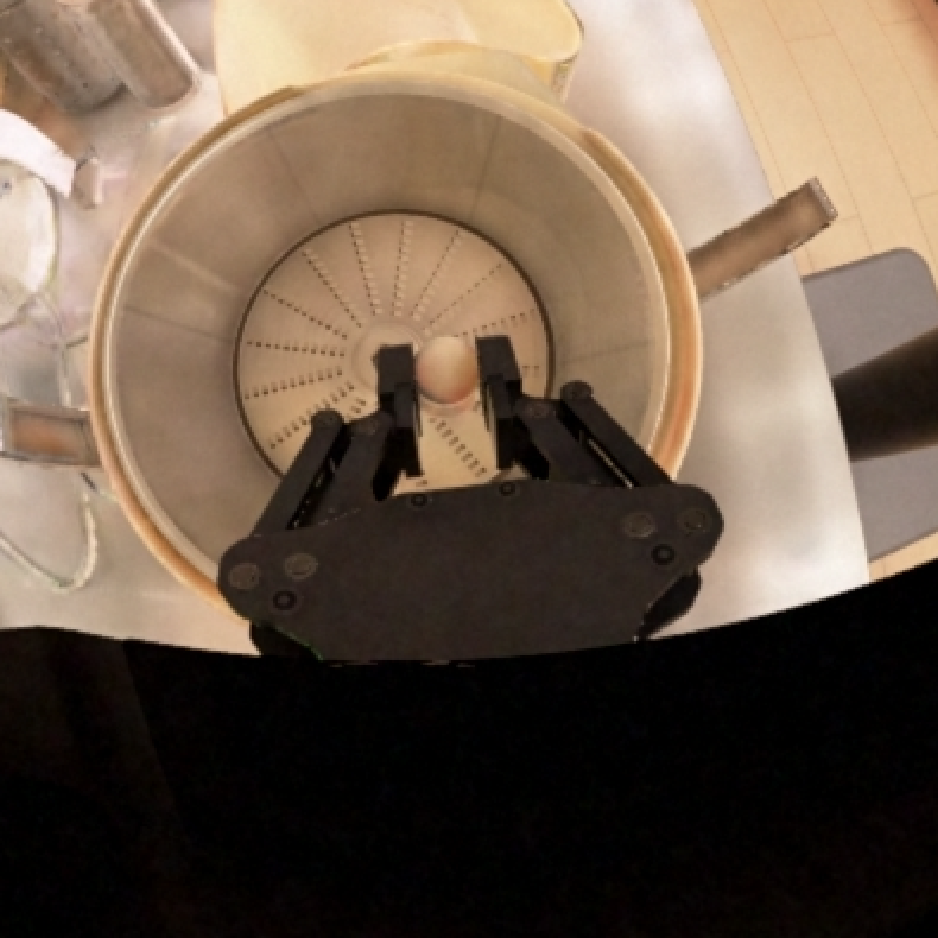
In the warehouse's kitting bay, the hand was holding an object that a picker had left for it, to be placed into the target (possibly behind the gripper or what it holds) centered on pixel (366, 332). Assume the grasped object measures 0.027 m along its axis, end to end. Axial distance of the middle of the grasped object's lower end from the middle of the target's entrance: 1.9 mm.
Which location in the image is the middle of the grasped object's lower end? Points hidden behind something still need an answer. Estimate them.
(443, 382)

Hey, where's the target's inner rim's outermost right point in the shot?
(661, 312)

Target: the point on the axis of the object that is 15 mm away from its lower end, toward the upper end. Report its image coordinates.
(445, 375)

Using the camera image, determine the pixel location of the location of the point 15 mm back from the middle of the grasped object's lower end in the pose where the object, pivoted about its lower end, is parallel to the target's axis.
(438, 373)

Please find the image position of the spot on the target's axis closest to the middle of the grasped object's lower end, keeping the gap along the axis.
(365, 330)

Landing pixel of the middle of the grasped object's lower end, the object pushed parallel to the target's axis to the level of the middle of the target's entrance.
(443, 383)

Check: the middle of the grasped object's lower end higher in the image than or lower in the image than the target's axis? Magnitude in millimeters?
16.3 mm lower

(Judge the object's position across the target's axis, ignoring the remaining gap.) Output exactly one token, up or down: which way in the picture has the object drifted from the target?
down

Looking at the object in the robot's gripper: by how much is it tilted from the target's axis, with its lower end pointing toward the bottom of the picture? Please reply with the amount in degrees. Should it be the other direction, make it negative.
-2

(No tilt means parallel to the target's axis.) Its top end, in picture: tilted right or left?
right

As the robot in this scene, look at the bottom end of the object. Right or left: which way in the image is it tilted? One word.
left

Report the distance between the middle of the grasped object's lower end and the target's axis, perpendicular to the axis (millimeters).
28.0
